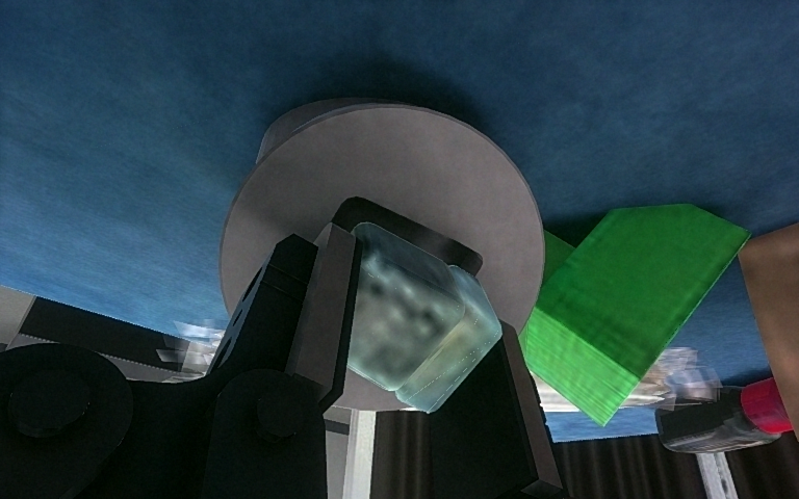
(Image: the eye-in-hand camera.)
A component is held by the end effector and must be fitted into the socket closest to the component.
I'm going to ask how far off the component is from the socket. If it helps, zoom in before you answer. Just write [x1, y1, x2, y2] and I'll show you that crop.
[260, 90, 600, 430]
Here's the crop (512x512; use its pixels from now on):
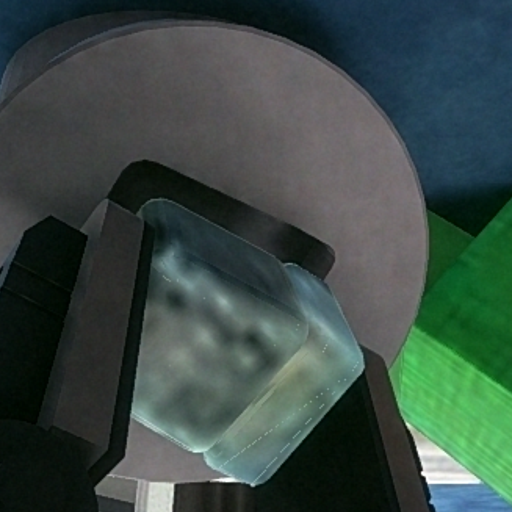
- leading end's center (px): (200, 296)
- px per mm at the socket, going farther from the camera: 5.8
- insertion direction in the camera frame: [-0.12, -0.31, 0.94]
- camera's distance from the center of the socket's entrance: 11.0 cm
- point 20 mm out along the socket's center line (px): (209, 334)
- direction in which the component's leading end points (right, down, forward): [-0.12, -0.41, 0.90]
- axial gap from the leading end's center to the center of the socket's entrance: 6.8 mm
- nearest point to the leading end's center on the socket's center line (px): (198, 295)
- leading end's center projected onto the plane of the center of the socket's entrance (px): (195, 279)
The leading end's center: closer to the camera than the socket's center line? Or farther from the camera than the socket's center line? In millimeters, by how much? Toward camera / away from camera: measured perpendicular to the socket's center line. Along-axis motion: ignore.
farther, 0.2 mm
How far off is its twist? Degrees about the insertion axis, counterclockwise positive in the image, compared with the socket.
-4
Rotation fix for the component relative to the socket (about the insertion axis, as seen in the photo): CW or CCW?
CCW
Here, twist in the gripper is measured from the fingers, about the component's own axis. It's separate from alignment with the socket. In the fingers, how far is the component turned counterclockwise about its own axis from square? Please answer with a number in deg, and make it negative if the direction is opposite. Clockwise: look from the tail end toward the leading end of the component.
-1
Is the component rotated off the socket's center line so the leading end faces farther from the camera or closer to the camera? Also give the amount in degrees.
closer, 6°
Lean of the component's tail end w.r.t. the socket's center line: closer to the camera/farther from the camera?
farther
